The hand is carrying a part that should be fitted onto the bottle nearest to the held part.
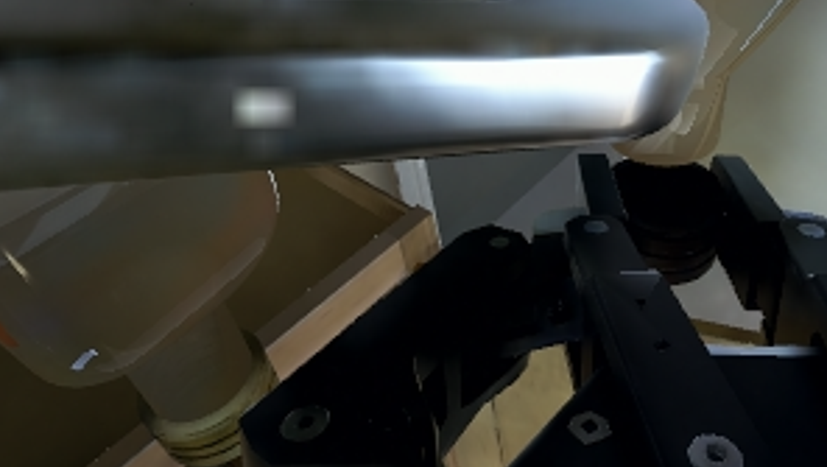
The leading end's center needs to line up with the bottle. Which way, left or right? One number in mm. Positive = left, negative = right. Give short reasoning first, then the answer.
Leading end at (665, 189), bottle at (661, 130)
Gap along the axis ≈ 17.9 mm
Pushed straight on, it lands at (670, 130)
Its miss has a component of 9.3 px right
Scale that way ≈ 4.58 px/mm
Offset = 9.3 / 4.58 = 2.0 mm
=> +2.0
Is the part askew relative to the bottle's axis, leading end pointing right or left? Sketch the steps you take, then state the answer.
Leading end at (665, 189)
10 mm back along its center line: (660, 220)
If it were straight, that would be at (662, 219)
The difference has a component of 2.3 px left
At about 4.11 px/mm, that's 2.3 / 4.11 = 0.6 mm
Its back end leans asin(0.6 / 10) = 3° that way, so its leading end points right
=> right
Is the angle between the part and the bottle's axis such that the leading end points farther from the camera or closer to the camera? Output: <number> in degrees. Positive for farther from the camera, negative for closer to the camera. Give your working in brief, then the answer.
Leading end at (665, 189)
10 mm back along its center line: (660, 220)
If it were straight, that would be at (662, 219)
The difference has a component of 1.0 px closer to the camera
At about 2.8 px/mm, that's 1.0 / 2.8 = 0.4 mm
Its back end leans asin(0.4 / 10) = 2° that way, so its leading end points farther from the camera
=> +2
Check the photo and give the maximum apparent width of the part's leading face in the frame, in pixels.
127
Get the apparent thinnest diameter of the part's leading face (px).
78
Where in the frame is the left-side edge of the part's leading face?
(603, 181)
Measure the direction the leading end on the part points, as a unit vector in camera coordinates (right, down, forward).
[0.00, -0.81, -0.59]
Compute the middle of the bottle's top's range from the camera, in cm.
14.8 cm
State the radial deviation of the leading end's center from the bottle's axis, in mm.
2.1
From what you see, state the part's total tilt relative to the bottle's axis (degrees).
4
